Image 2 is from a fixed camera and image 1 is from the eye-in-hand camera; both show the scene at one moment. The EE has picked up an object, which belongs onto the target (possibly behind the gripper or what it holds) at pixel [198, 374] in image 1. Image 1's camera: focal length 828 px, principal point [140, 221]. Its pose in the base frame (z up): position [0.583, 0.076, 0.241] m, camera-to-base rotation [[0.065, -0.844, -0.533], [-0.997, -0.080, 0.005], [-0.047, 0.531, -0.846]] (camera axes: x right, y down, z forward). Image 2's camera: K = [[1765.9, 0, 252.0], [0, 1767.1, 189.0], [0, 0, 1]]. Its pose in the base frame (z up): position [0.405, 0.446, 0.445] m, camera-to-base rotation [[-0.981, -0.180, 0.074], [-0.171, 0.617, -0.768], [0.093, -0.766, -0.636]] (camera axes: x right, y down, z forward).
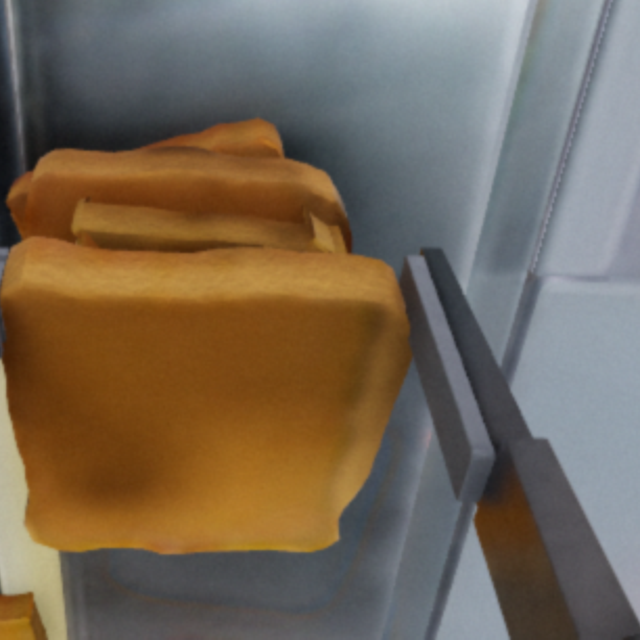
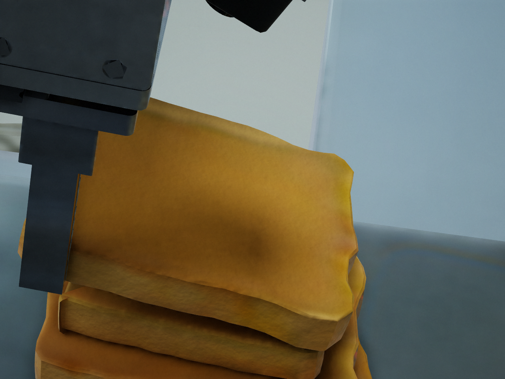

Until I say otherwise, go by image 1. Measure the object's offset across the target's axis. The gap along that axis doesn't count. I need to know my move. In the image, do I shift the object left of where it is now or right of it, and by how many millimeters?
Right of it, 1.3 mm
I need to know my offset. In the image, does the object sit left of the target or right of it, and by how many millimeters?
Left of it, 1.3 mm
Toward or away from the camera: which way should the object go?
Away from the camera
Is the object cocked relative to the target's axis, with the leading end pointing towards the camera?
yes
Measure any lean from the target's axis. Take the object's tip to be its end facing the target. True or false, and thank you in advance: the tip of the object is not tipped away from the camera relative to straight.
True
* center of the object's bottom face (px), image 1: [192, 395]
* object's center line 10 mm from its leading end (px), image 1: [193, 435]
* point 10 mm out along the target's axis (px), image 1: [198, 405]
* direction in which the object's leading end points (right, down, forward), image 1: [0.04, -0.66, 0.75]
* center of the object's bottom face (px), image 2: [196, 228]
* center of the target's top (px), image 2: [207, 255]
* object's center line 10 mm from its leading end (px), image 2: [204, 203]
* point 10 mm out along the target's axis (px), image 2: [209, 229]
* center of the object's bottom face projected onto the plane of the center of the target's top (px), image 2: [194, 256]
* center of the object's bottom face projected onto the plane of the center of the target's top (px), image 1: [192, 361]
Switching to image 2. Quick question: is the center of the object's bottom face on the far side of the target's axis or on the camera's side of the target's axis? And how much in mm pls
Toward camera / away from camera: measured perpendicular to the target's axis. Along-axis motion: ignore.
camera's side, 1.2 mm
